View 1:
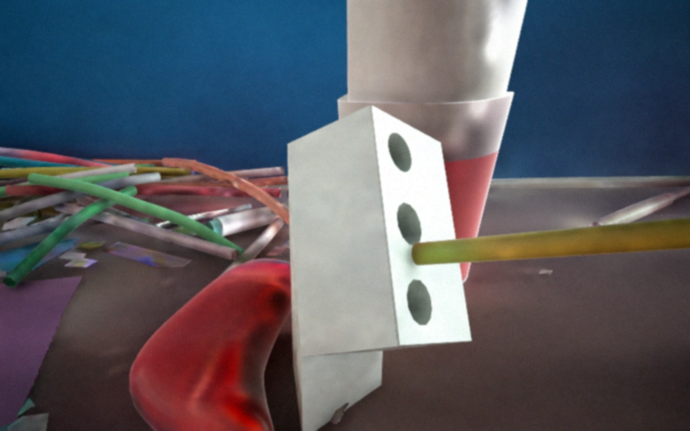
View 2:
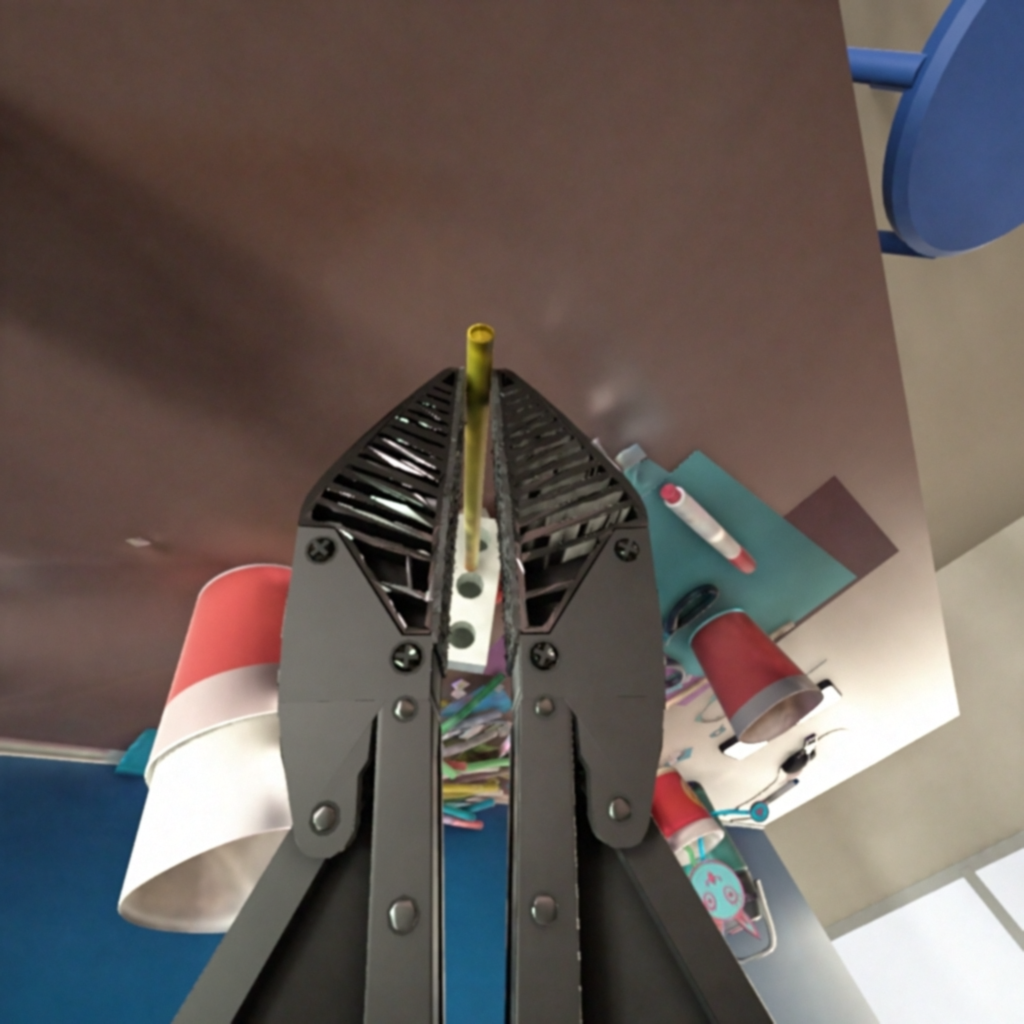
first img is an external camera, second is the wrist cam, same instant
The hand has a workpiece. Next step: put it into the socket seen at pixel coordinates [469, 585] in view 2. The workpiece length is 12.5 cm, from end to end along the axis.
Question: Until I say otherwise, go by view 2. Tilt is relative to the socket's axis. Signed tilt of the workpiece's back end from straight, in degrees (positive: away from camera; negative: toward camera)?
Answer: +7°
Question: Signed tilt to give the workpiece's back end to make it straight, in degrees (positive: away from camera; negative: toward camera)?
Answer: -7°
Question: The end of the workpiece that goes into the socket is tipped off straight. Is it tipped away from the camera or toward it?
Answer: toward
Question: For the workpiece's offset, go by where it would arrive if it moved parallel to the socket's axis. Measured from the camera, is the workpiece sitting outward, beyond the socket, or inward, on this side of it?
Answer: Outward
